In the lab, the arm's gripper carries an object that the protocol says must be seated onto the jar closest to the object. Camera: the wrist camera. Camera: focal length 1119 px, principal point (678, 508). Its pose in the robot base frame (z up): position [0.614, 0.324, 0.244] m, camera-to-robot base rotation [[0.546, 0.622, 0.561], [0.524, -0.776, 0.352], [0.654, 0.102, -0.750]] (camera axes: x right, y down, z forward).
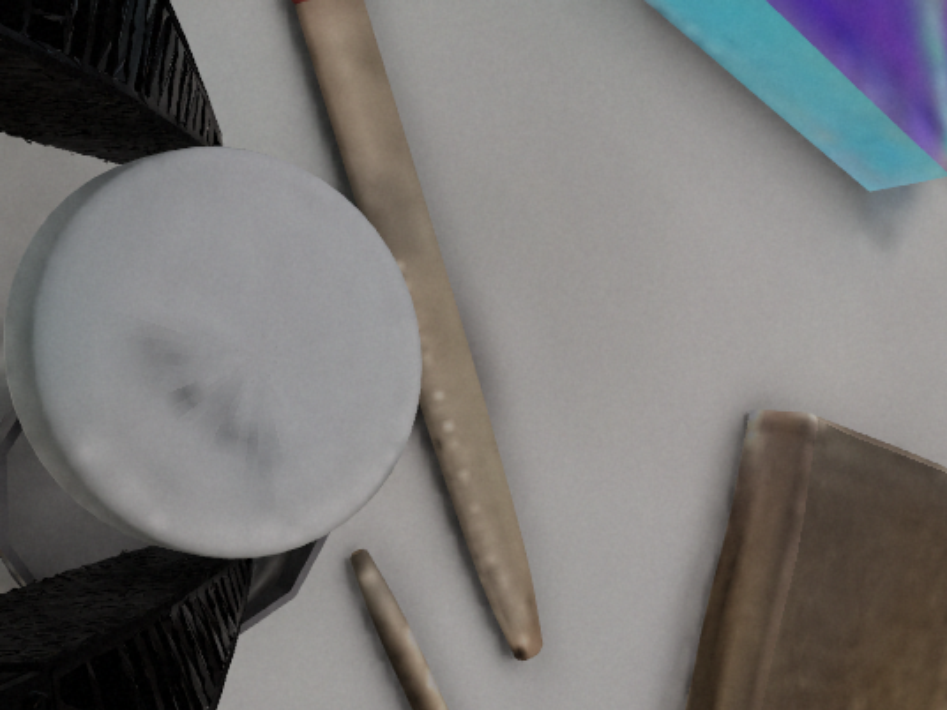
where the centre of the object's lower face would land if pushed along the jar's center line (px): (191, 357)
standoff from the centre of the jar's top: 13 mm
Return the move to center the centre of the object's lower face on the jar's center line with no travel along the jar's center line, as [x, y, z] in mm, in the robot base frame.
[12.9, -17.7, 0.0]
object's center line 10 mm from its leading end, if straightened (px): (244, 357)
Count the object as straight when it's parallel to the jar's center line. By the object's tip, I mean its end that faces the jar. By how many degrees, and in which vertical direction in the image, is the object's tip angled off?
2° down
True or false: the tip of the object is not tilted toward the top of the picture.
True
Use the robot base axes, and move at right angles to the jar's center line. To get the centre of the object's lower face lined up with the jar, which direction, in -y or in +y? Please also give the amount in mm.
18 mm -y
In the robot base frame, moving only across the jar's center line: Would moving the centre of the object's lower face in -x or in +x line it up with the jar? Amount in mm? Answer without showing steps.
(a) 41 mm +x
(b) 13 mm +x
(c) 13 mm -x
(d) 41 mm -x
b
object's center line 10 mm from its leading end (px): (254, 357)
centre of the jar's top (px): (180, 493)
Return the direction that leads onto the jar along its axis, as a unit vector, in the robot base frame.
[0.00, 0.00, -1.00]
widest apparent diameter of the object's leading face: 407 px
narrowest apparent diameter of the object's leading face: 377 px
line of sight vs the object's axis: 27°
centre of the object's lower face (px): (220, 357)
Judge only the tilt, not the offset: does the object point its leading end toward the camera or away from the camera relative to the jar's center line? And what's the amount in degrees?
8° toward
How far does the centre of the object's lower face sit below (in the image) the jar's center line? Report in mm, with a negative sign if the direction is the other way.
-22
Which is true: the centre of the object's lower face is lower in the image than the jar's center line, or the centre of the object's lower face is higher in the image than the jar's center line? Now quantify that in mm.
22 mm higher
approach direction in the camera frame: [-0.65, -0.10, 0.75]
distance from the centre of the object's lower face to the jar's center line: 22 mm
